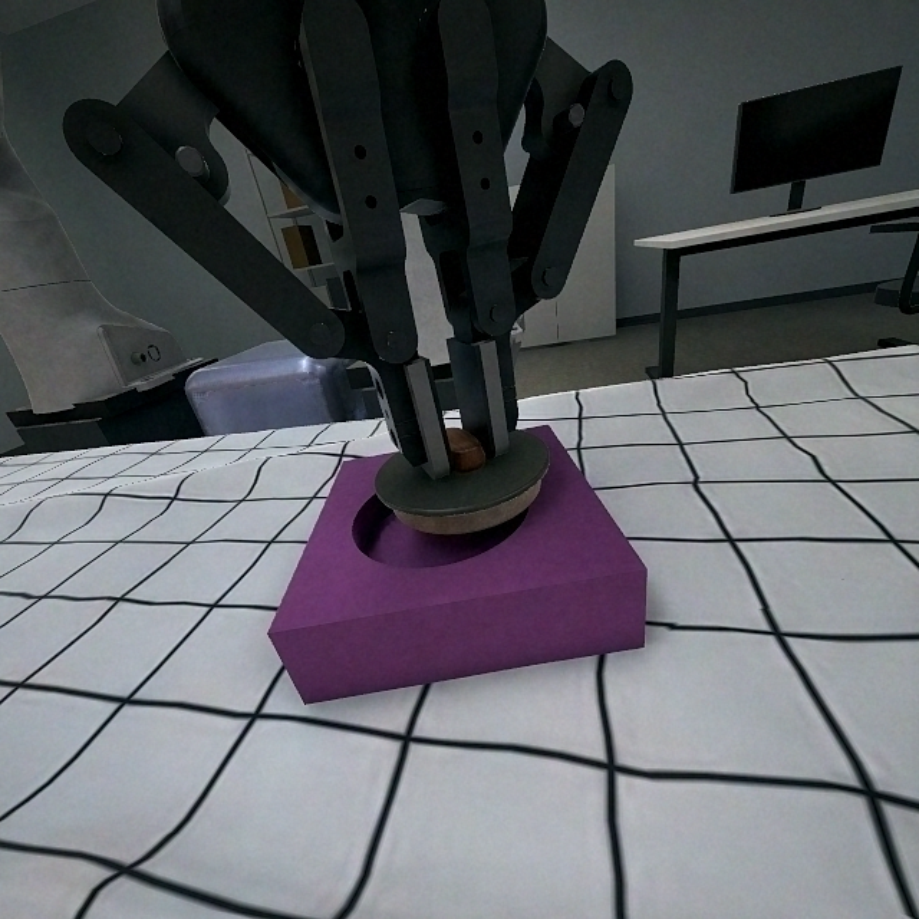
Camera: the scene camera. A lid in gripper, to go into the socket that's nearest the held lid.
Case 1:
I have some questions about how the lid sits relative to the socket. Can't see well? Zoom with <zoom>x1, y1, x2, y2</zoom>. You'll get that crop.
<zoom>290, 250, 700, 660</zoom>
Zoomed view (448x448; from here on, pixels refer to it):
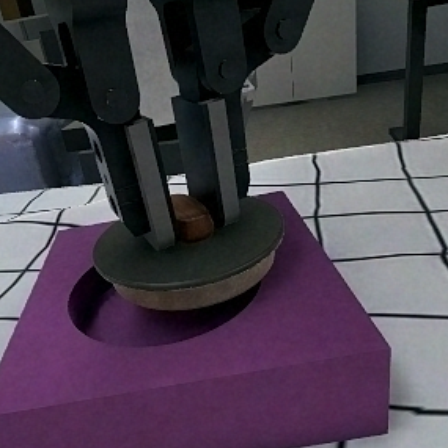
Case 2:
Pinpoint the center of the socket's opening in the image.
(164, 280)
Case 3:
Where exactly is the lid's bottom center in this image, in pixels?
(192, 262)
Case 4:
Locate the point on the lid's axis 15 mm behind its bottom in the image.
(184, 221)
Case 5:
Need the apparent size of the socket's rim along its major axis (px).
198
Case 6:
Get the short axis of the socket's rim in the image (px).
106
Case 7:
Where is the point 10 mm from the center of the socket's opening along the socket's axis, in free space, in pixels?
(158, 253)
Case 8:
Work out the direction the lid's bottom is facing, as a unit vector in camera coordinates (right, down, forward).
[0.18, 0.88, 0.43]
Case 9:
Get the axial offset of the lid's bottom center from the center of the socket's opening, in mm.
1.1
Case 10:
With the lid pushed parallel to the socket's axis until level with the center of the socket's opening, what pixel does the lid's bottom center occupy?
(193, 265)
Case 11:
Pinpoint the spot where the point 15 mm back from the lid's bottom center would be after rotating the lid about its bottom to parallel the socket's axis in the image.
(184, 221)
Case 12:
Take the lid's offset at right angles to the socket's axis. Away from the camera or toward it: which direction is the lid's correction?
Toward the camera.
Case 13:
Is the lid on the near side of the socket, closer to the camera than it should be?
No
